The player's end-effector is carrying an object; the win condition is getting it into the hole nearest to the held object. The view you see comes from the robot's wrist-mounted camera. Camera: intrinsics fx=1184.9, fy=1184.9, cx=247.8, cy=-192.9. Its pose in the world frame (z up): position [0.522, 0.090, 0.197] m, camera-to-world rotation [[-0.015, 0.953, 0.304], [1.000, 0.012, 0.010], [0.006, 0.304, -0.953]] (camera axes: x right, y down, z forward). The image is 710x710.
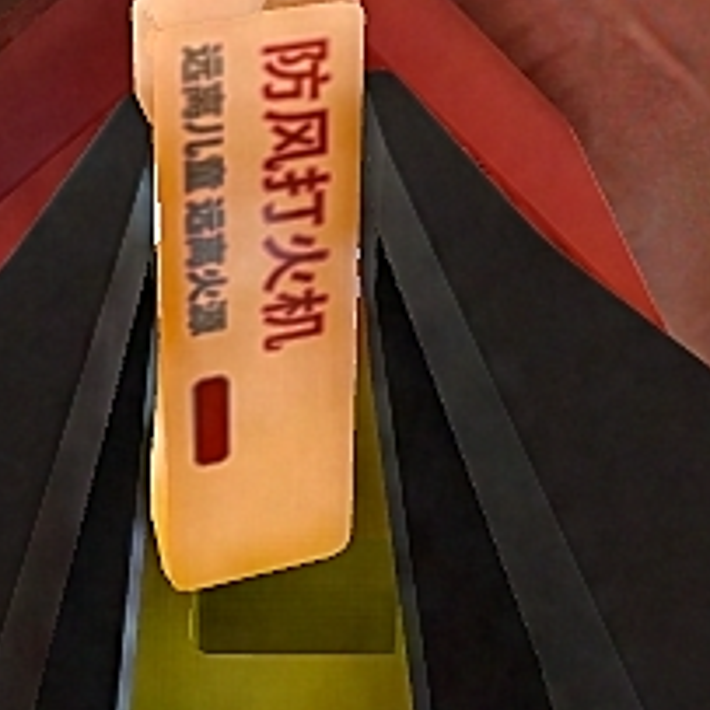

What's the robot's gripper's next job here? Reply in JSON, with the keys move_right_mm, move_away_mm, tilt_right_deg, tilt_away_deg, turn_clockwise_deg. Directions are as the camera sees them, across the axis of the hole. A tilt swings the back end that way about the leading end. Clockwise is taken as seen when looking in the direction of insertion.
{"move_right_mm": 5.5, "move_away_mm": -4.8, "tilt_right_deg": 1, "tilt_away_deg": 0, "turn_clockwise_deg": 15}
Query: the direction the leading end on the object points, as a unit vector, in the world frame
[1.00, 0.02, 0.01]
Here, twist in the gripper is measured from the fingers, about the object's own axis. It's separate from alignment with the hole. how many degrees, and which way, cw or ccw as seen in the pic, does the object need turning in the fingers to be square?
14° cw
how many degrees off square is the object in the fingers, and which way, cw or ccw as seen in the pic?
14° ccw
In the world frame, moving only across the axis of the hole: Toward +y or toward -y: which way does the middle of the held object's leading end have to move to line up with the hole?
+y
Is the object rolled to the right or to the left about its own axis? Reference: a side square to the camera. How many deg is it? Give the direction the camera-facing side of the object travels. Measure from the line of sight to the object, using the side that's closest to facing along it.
15° right
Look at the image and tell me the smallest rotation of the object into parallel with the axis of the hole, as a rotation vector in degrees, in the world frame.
[0, 0, -1]
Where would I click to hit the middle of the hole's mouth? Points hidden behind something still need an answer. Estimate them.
(302, 593)
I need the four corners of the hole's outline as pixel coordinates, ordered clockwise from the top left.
(193, 537), (406, 538), (423, 655), (188, 654)
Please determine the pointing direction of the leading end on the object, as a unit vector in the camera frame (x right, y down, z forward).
[0.01, 0.95, 0.30]
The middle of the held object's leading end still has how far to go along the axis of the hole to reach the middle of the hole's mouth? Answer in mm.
1.2 mm
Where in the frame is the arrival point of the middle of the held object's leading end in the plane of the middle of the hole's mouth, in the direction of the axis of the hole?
(250, 547)
